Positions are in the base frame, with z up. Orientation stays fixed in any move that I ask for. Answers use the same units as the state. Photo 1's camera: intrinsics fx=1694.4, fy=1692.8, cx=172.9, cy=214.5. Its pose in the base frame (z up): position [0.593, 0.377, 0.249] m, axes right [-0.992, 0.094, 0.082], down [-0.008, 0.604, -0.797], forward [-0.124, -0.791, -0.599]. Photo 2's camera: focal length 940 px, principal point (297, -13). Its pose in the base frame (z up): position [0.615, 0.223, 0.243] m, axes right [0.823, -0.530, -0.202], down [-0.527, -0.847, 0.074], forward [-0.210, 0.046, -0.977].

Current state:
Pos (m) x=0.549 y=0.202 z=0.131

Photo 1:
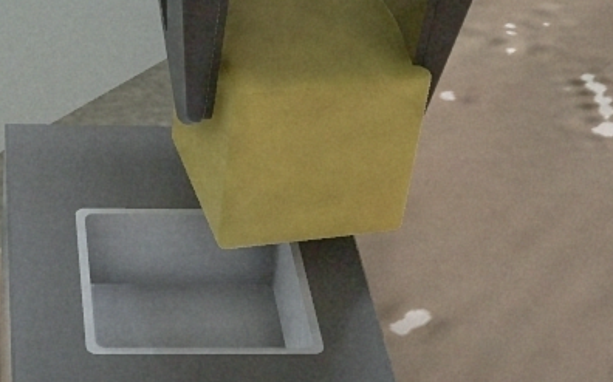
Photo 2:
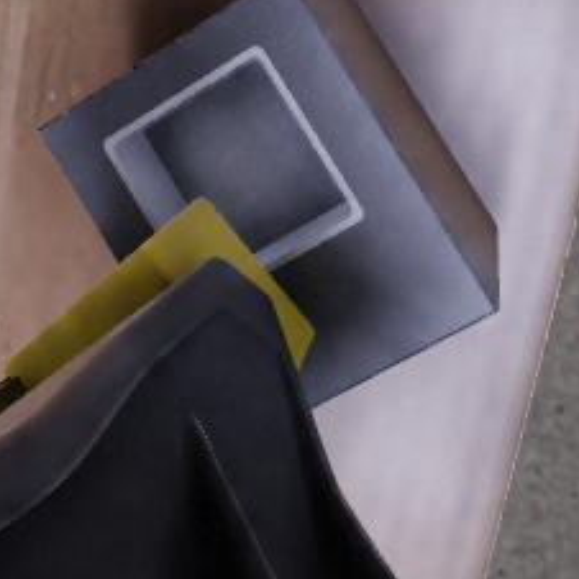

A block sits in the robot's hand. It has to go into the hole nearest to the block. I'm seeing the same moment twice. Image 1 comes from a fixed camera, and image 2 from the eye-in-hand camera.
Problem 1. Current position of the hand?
x=0.549 y=0.202 z=0.131

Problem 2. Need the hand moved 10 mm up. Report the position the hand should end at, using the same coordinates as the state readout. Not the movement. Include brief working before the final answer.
Now at x=0.549 y=0.202 z=0.131
Move by x=0.000 y=0.000 z=0.010
x: 0.549 + 0.000 = 0.549
y: 0.202 + 0.000 = 0.202
z: 0.131 + 0.010 = 0.141
Answer: x=0.549 y=0.202 z=0.141

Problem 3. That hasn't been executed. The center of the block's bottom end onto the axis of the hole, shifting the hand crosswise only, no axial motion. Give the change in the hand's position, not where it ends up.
x=0.013 y=0.014 z=0.000
